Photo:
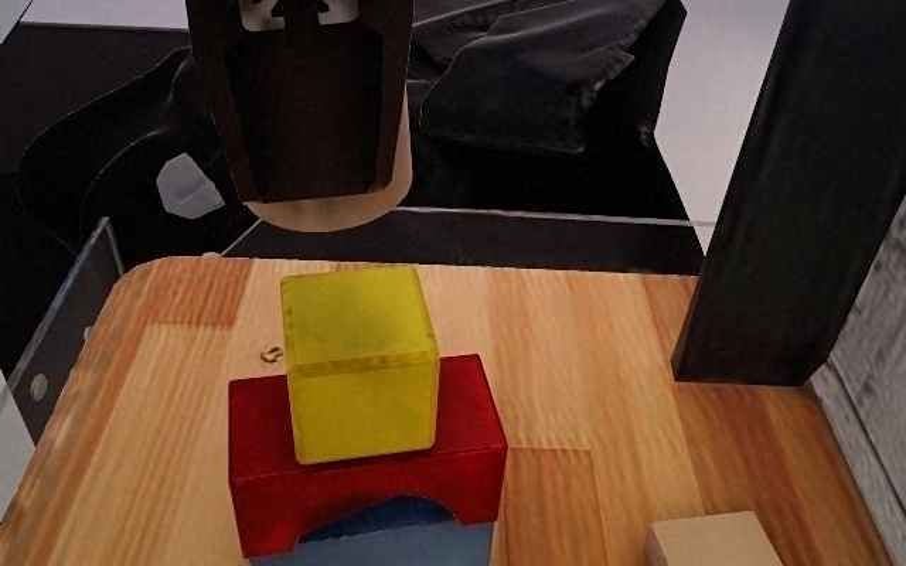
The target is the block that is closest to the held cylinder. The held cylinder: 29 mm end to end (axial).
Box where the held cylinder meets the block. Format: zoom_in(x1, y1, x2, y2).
zoom_in(200, 80, 550, 430)
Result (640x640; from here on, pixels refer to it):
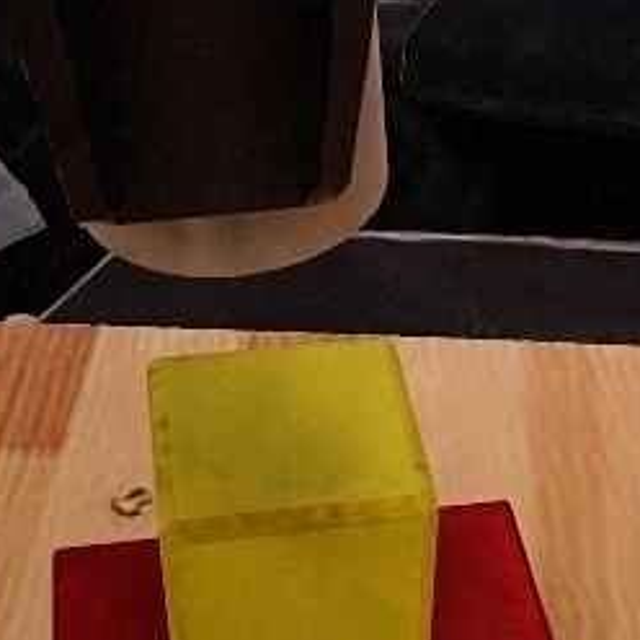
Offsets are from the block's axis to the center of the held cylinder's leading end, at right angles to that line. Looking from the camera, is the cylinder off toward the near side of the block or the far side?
Near side
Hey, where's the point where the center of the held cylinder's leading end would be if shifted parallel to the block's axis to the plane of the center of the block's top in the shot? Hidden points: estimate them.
(251, 438)
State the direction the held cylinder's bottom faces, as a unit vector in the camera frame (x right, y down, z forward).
[0.03, 0.76, 0.65]
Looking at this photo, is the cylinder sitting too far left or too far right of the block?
It's sitting too far left.
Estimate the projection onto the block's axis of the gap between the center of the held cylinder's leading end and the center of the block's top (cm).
3.22
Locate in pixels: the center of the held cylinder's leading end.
(235, 188)
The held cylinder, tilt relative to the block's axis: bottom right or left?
Right
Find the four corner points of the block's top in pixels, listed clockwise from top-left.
(145, 353), (391, 328), (440, 496), (161, 531)
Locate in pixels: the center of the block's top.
(286, 421)
